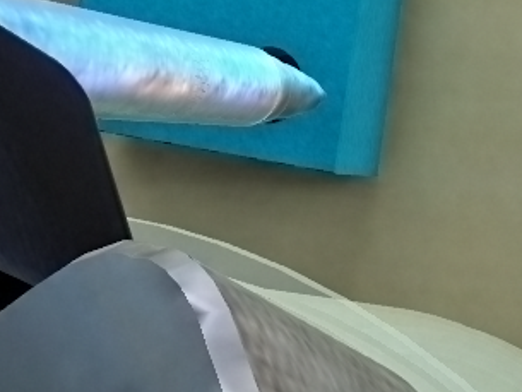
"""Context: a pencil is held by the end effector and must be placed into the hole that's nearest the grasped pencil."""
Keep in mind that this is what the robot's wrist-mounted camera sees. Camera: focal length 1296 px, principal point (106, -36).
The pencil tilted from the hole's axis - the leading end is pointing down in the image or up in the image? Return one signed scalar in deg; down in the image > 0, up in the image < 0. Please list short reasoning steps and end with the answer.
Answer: Leading end at (323, 97)
50 mm back along its center line: (178, 71)
If it were straight, that would be at (174, 62)
The difference has a component of 7.9 px down in the image
At about 10.17 px/mm, that's 7.9 / 10.17 = 0.8 mm
Its rear end leans asin(0.8 / 50) = 1° that way, so its leading end points up in the image
Answer: -1
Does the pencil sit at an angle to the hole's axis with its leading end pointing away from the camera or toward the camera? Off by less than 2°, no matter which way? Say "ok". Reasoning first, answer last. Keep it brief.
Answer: Leading end at (323, 97)
50 mm back along its center line: (178, 71)
If it were straight, that would be at (174, 62)
The difference has a component of 5.9 px toward the camera
At about 9.31 px/mm, that's 5.9 / 9.31 = 0.6 mm
Its rear end leans asin(0.6 / 50) = 1° that way, so its leading end points away from the camera
Answer: ok
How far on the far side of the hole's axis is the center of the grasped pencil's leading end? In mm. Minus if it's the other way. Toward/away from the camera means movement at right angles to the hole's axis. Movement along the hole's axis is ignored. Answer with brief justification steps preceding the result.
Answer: Leading end at (323, 97), hole at (266, 85)
Gap along the axis ≈ 1.3 mm
Pushed straight in, it lands at (326, 97)
Its miss has a component of 61.3 px toward the camera
Scale that way ≈ 7.11 px/mm
Offset = 61.3 / 7.11 = 8.6 mm
Answer: -8.6
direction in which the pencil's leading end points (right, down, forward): [0.43, 0.14, 0.89]
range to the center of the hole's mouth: 17.9 cm
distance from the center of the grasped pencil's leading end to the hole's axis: 8.6 mm
